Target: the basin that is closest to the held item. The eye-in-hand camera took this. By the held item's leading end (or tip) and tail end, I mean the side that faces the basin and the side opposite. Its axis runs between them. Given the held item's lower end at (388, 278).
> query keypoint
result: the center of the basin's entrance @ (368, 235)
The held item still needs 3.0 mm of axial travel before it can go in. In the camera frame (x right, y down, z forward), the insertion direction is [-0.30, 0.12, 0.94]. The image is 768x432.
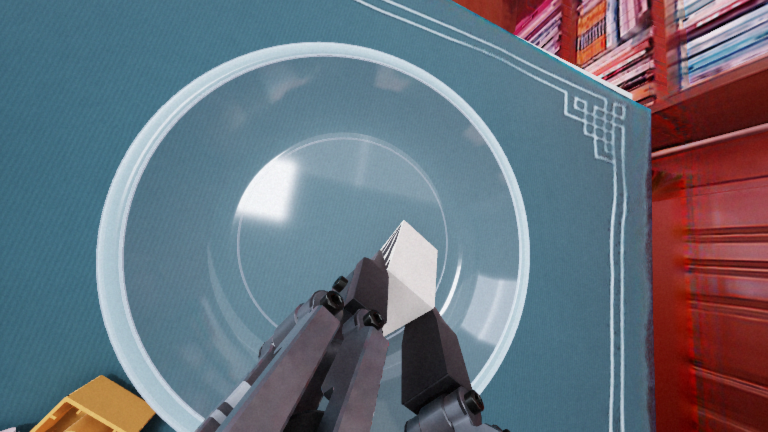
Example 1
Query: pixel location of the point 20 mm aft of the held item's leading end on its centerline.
(402, 284)

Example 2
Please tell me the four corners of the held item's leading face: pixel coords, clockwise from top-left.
(403, 219), (437, 250), (371, 342), (331, 311)

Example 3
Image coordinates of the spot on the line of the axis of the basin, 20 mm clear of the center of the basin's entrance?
(378, 233)

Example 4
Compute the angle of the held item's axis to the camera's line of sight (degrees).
20

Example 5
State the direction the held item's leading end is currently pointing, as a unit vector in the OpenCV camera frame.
[-0.30, 0.10, 0.95]

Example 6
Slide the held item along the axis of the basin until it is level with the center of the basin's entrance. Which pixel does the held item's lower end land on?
(386, 277)

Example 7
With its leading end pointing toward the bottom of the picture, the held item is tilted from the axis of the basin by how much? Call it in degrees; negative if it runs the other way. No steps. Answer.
-1

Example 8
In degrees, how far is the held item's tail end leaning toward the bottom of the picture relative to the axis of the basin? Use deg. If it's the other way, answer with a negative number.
+1

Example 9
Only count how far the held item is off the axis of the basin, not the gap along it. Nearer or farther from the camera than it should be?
farther

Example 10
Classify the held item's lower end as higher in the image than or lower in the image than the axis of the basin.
lower

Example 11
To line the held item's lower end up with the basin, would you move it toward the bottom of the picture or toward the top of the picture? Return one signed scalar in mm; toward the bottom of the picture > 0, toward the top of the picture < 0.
-22
